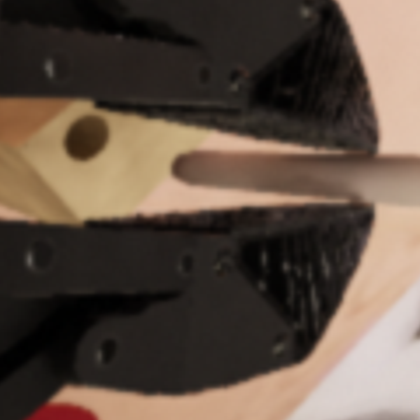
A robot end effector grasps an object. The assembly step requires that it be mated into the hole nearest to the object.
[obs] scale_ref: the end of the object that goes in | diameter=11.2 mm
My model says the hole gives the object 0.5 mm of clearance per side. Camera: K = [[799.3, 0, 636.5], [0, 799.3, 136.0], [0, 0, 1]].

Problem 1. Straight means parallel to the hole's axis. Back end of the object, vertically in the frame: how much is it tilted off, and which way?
15°, up
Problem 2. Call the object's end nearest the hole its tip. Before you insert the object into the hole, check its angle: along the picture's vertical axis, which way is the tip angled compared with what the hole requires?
Down
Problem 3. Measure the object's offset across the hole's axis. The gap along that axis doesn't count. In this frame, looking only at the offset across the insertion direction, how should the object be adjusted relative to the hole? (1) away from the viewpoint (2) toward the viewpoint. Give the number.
2
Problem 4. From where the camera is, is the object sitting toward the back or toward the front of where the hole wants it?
back
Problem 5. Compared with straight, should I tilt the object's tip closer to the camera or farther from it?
Farther from the camera.
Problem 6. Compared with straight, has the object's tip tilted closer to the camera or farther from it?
Closer to the camera.
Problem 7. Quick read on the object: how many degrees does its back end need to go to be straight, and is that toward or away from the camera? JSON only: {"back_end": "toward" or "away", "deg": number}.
{"back_end": "toward", "deg": 7}
